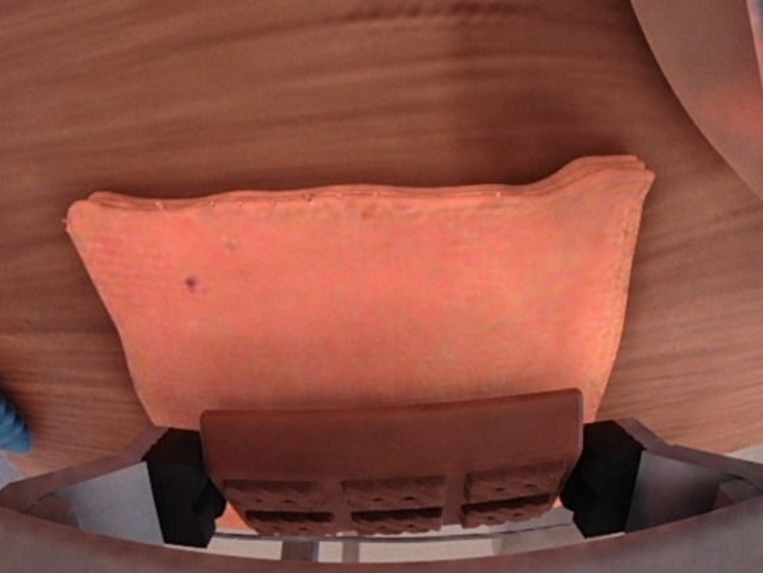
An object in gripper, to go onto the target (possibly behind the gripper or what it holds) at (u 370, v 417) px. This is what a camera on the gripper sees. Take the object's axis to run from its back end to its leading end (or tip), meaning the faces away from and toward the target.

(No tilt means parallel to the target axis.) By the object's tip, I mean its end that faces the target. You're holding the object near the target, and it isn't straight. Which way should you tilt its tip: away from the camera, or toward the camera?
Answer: away

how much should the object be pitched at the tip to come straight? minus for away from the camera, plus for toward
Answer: -8°

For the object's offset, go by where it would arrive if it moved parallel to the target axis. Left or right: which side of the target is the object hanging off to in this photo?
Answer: right
